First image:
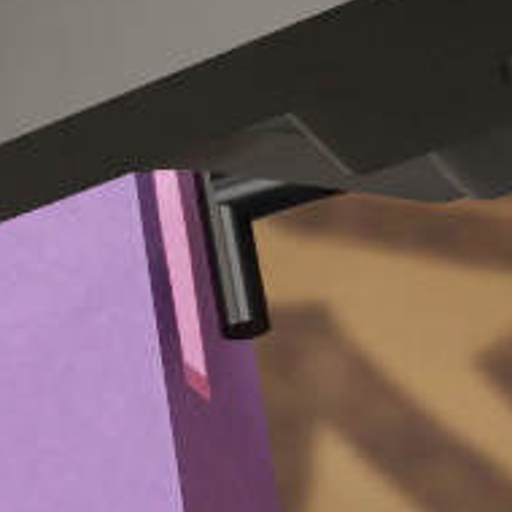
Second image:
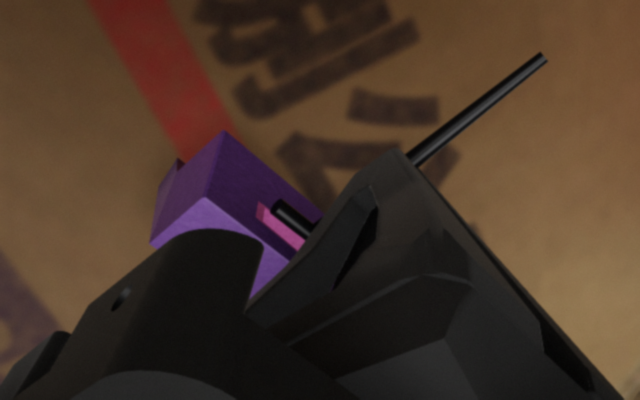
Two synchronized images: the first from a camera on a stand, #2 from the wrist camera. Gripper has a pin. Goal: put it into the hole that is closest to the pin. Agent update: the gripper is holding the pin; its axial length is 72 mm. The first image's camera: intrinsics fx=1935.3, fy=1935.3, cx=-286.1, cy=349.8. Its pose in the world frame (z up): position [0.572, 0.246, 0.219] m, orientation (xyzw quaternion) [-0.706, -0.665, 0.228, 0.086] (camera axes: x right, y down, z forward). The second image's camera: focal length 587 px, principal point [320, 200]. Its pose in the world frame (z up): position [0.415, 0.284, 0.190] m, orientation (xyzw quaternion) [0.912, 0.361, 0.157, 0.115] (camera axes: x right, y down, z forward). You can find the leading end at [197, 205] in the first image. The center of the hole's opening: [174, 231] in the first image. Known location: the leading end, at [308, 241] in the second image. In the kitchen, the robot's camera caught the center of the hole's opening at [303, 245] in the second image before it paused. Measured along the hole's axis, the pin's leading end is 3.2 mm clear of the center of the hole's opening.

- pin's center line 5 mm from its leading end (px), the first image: [247, 190]
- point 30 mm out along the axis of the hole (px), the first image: [489, 140]
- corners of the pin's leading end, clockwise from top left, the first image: [168, 71], [181, 90], [227, 344], [213, 329]
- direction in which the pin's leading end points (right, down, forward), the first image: [-0.86, 0.25, 0.45]
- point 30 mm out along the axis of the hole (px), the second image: [389, 183]
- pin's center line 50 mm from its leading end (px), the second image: [460, 122]
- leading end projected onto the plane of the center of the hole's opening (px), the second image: [300, 248]
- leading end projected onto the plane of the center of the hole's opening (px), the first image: [166, 214]
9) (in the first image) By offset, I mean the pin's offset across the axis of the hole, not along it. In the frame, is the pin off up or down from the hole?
up
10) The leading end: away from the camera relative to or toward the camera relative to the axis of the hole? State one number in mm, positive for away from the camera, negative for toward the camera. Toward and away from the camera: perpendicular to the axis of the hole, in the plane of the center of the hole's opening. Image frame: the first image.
-1.2
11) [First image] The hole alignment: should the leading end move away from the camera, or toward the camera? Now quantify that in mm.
away, 1.2 mm
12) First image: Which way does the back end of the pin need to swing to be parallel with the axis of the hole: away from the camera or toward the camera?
toward
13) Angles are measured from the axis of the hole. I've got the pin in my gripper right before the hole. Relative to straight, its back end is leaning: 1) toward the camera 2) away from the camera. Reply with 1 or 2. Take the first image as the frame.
2
